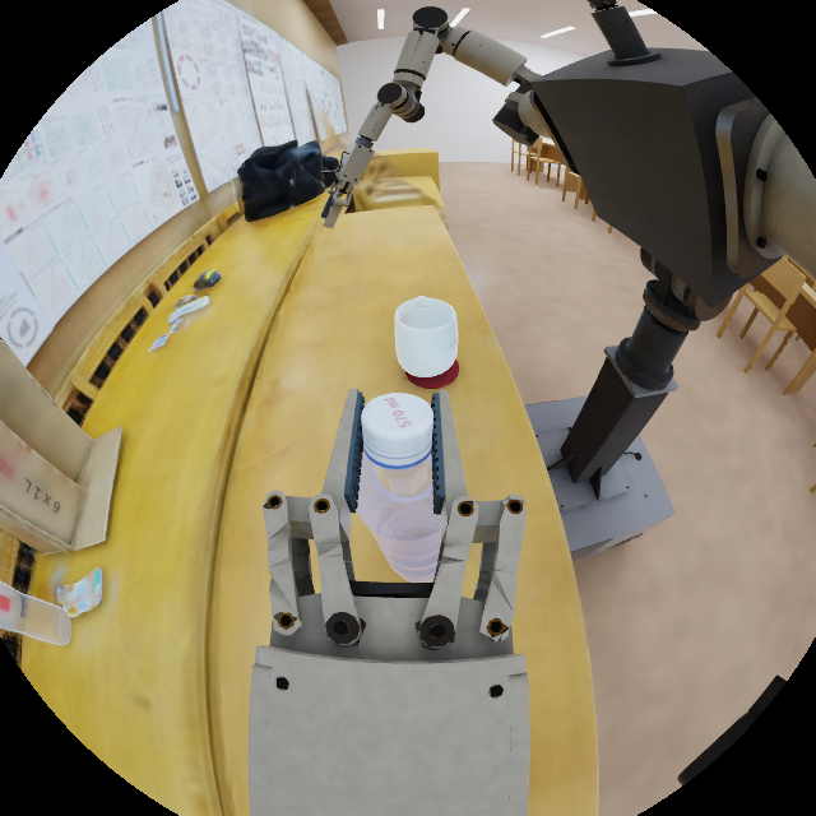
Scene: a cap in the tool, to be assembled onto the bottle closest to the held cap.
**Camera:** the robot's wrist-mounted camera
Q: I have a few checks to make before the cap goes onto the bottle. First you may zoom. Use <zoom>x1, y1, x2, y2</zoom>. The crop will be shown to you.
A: <zoom>320, 380, 450, 510</zoom>
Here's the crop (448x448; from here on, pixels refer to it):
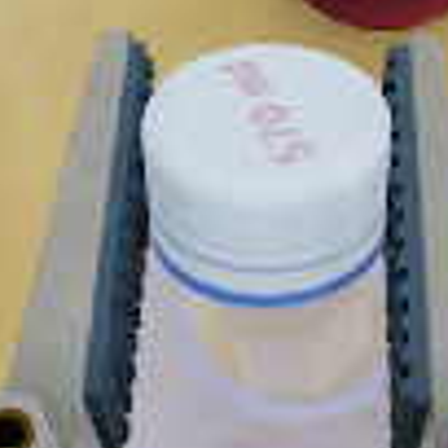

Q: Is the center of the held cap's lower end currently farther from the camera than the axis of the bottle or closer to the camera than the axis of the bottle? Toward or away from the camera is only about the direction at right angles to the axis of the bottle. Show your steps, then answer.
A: Lower end at (268, 224), bottle at (275, 266)
Gap along the axis ≈ 5.9 mm
Pushed straight on, it lands at (272, 245)
Its miss has a component of 21.0 px farther from the camera
Scale that way ≈ 5.84 px/mm
Offset = 21.0 / 5.84 = 3.6 mm
Final answer: Farther

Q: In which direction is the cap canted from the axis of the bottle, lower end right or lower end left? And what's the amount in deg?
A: 8° left

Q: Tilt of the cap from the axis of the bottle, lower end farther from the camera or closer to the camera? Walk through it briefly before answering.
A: If it were straight, the cap would be seen about 33° from end-on
It's seen about 47° from end-on
Its rear end leans 47 - 33 = 14° farther from the camera, so its lower end points closer to the camera
Final answer: Closer
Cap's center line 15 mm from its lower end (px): (267, 143)
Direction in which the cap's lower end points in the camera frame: [-0.01, 0.80, 0.60]
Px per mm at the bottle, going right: 6.9
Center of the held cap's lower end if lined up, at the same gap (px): (271, 246)
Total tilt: 16°
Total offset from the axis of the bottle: 3.6 mm
